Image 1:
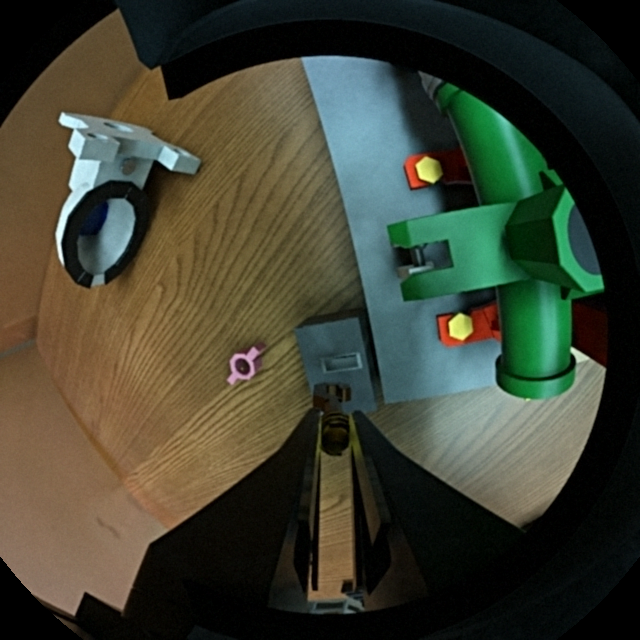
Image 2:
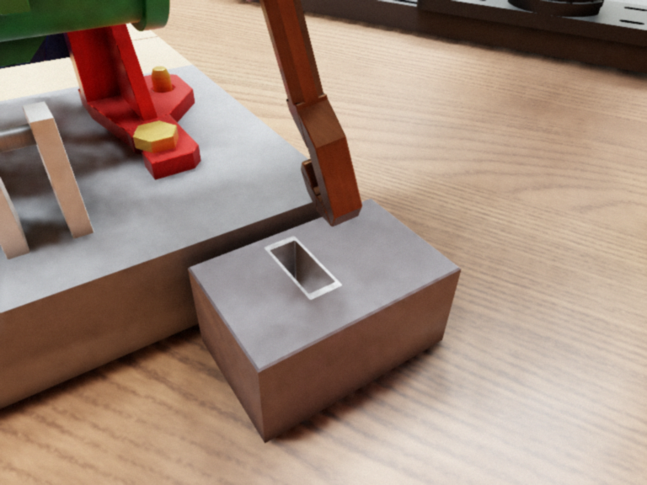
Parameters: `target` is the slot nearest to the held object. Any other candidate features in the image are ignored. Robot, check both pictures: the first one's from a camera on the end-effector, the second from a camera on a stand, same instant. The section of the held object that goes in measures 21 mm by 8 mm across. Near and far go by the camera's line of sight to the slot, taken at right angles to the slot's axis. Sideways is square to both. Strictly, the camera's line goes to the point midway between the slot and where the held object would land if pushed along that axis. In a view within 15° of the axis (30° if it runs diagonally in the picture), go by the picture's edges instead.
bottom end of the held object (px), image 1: [332, 388]
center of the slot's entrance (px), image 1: [341, 363]
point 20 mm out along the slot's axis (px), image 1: [335, 375]
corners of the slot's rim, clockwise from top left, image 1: [323, 359], [356, 354], [358, 367], [326, 371]
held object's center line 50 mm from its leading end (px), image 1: [334, 419]
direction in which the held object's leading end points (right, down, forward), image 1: [0.03, -0.03, 1.00]
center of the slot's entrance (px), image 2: [301, 265]
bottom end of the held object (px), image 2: [337, 214]
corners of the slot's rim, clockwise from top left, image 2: [269, 250], [295, 240], [335, 281], [308, 294]
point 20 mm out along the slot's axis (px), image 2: [301, 210]
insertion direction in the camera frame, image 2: [-0.02, 0.77, 0.64]
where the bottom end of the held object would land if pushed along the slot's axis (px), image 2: [335, 263]
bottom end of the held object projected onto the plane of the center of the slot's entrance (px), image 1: [337, 376]
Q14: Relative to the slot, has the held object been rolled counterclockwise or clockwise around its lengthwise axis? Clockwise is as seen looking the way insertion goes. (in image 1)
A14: clockwise
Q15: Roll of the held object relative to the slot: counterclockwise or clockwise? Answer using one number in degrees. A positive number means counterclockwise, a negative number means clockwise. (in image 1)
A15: -11
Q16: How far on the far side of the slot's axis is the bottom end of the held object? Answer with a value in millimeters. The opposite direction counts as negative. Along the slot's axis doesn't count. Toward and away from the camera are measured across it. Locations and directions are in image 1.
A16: +9.8
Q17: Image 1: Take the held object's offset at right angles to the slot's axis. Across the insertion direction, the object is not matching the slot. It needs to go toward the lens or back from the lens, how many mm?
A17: Toward the lens, 9.8 mm.
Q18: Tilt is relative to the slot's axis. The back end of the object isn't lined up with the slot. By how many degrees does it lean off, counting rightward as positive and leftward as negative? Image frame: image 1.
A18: +7°
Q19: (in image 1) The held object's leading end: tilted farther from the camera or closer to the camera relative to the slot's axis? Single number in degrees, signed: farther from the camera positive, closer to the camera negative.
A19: +16
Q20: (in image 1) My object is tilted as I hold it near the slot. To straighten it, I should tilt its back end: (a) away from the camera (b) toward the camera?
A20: a
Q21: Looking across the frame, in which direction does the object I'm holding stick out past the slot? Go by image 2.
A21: To the right.
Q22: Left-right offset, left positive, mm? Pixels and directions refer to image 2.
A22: -9.8 mm
